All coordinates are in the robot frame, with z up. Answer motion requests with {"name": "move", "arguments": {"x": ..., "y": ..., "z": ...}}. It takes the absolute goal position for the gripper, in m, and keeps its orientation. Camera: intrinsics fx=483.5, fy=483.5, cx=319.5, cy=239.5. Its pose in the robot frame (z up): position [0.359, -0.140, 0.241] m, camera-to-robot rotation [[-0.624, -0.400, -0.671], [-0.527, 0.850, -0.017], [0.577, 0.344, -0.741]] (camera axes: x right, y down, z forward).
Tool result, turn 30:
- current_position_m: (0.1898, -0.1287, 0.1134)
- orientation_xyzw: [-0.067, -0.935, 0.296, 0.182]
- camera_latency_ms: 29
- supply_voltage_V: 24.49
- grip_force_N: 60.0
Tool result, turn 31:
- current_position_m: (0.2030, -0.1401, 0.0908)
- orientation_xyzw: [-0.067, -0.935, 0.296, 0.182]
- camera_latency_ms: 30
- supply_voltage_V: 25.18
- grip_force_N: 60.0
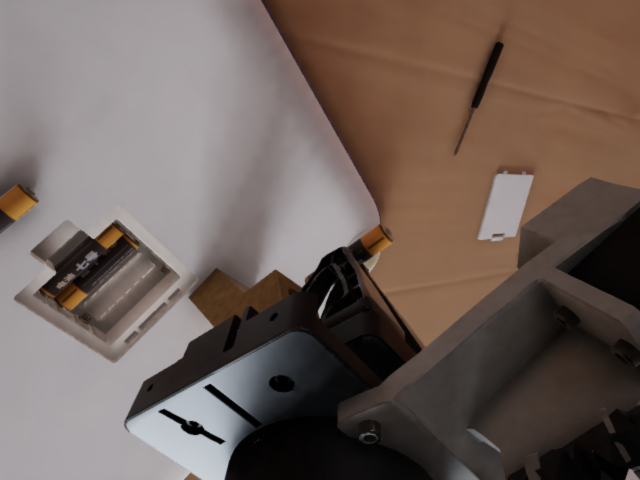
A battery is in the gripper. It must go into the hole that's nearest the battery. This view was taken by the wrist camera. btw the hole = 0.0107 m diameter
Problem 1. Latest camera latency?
30 ms
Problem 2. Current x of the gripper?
0.2030 m
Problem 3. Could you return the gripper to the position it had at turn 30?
{"name": "move", "arguments": {"x": 0.1898, "y": -0.1287, "z": 0.1134}}
